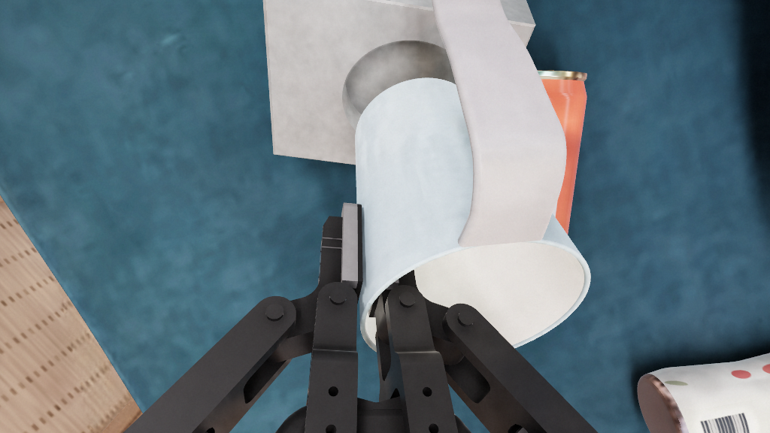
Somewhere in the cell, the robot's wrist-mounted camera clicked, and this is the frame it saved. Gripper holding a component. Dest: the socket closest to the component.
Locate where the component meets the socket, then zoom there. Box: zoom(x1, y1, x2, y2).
zoom(220, 0, 640, 420)
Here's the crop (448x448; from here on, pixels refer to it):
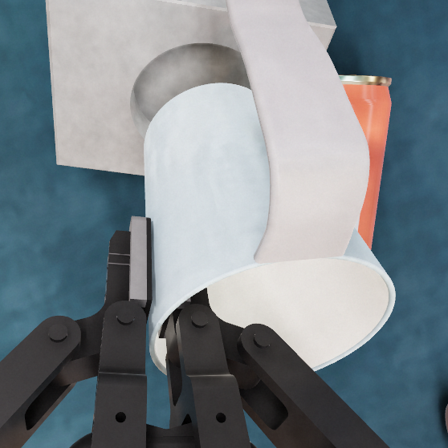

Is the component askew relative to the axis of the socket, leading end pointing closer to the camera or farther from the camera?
farther

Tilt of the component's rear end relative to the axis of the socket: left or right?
right

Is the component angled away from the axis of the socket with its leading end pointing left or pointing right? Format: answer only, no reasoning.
left

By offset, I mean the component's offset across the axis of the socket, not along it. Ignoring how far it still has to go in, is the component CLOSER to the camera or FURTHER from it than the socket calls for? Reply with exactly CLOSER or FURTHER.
FURTHER

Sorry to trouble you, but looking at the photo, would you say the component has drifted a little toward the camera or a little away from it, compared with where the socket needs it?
away

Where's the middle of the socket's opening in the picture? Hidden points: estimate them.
(200, 109)

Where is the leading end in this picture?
(209, 141)

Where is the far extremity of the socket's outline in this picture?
(201, 162)

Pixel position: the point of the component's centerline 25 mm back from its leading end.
(221, 175)

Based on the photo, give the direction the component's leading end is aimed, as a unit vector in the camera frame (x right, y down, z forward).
[-0.15, -0.73, 0.67]

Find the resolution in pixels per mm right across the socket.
2.1

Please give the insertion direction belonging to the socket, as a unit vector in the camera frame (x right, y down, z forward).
[0.03, -0.77, 0.64]

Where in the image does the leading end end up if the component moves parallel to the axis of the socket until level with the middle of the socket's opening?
(209, 125)
